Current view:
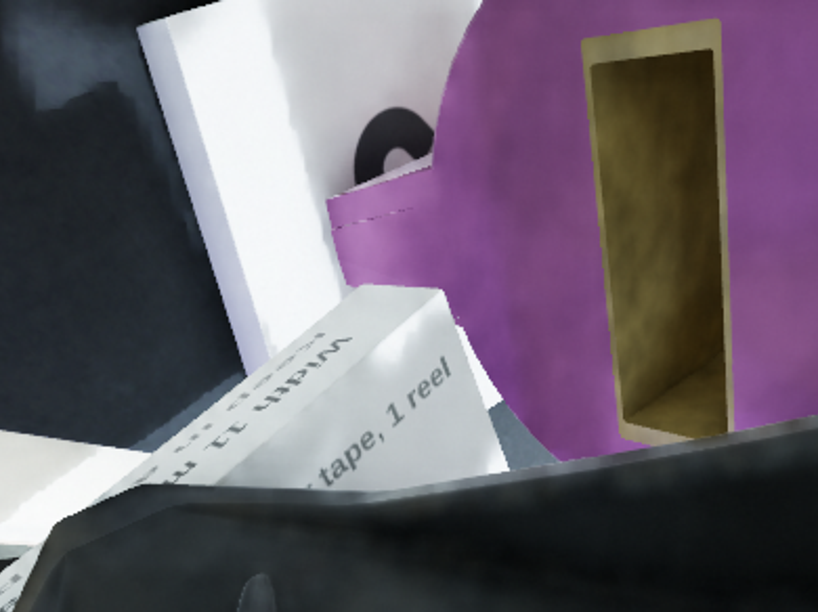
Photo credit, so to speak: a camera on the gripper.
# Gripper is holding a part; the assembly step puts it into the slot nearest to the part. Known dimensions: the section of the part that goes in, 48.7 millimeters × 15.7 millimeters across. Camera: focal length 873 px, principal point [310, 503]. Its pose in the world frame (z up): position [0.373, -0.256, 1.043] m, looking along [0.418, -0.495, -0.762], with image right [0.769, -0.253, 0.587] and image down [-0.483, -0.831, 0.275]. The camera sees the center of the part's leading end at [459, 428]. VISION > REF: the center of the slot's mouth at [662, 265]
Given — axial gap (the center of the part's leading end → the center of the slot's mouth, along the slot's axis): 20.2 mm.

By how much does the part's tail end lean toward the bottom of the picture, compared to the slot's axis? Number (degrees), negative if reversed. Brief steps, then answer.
Leading end at [459, 428]
10 mm back along its center line: [416, 470]
If it were straight, that would be at [410, 460]
The difference has a component of 12.0 px toward the bottom of the picture
At about 7.03 px/mm, that's 12.0 / 7.03 = 1.7 mm
Its tail end leans asin(1.7 / 10) = 10° that way, so its leading end points toward the top of the picture
=> 10
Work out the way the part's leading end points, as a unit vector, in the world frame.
[0.98, 0.17, -0.06]
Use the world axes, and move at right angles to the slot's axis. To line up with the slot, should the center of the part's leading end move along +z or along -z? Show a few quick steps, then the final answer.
Move toward the bottom of the picture ≈ -4.1 mm, along [0.00, -0.84, 0.55]
Move to the far side ≈ -27.6 mm, along [0.00, -0.55, -0.84]
z: -4.1 × 0.55 + -27.6 × -0.84 = 20.9 mm
=> +z
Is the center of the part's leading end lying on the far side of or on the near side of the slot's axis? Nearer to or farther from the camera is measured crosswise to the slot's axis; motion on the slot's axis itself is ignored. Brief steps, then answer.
Leading end at [459, 428], slot at [662, 265]
Gap along the axis ≈ 20.2 mm
Pushed straight in, it lands at [549, 370]
Its miss has a component of 150.3 px to the far side
Scale that way ≈ 5.44 px/mm
Offset = 150.3 / 5.44 = 27.6 mm
=> Far side
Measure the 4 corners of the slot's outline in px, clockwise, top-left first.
[588, 64], [715, 46], [728, 446], [623, 423]
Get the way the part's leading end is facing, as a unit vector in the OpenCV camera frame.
[0.68, -0.63, 0.38]
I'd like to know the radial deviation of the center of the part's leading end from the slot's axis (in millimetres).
27.9
